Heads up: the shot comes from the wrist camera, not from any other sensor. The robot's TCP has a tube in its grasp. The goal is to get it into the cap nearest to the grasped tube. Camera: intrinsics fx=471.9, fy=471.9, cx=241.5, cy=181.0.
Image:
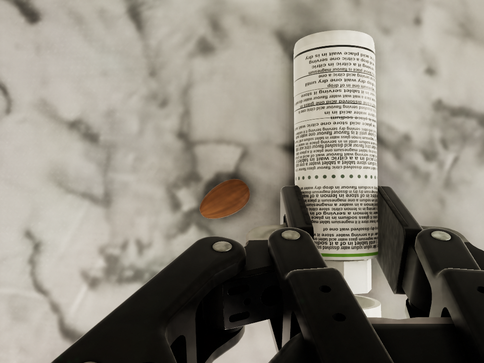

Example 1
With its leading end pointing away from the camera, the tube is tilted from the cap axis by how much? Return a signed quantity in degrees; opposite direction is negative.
-0.5
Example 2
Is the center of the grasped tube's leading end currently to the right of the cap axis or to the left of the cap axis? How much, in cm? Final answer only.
Left, 0.03 cm
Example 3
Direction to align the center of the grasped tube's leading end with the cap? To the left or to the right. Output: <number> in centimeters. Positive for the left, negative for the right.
-0.03
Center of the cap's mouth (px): (338, 301)
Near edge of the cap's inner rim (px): (338, 309)
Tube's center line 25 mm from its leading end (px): (336, 217)
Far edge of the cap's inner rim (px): (338, 294)
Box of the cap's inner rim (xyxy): [302, 294, 374, 309]
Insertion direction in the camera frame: [0.00, 1.00, -0.04]
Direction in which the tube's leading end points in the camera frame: [0.00, 1.00, -0.05]
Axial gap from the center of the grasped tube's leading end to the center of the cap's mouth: 0.43 cm
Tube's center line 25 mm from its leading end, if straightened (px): (336, 217)
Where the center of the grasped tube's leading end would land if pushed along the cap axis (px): (337, 301)
